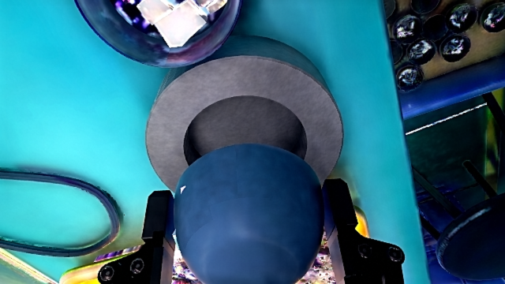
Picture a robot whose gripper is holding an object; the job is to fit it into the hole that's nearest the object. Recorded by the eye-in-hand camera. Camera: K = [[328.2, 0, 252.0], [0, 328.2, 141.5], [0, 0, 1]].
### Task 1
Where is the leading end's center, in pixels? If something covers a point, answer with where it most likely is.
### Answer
(248, 202)

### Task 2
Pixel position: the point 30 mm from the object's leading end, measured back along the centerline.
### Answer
(251, 264)

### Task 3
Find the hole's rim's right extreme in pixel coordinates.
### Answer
(307, 147)

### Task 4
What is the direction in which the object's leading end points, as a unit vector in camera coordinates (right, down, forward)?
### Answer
[-0.04, -0.58, 0.81]

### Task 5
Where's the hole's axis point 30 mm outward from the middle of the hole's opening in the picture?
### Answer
(247, 191)

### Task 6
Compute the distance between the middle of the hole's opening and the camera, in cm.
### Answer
17.0 cm

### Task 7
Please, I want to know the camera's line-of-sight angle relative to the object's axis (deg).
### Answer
46°

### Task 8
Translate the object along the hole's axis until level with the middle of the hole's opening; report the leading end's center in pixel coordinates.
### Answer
(246, 148)

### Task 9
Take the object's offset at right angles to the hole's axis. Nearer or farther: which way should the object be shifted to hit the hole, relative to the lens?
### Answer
Farther

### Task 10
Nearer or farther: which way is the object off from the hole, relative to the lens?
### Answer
Nearer
